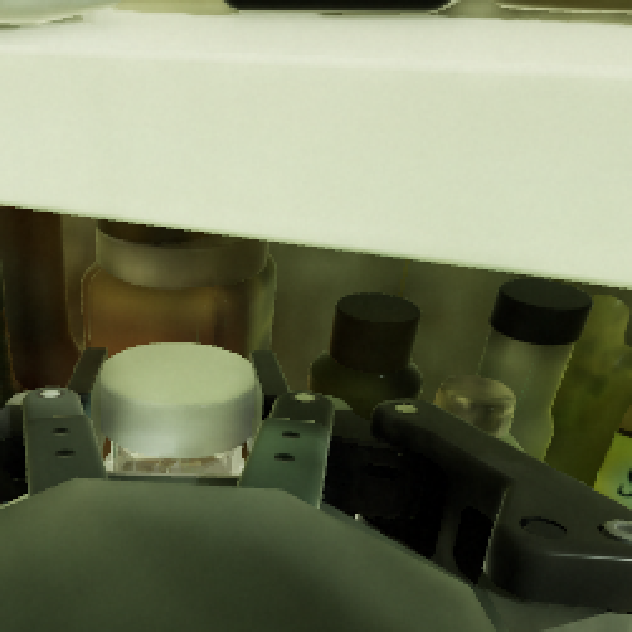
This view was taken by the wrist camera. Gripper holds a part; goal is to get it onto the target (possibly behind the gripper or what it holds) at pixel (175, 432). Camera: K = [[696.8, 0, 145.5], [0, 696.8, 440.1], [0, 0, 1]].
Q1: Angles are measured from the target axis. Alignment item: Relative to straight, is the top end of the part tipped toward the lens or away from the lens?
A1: The top end is tipped 4.5° away from the lens.
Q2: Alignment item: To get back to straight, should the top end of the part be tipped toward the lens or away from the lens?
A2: The top end should be tipped 4.5° toward the lens.
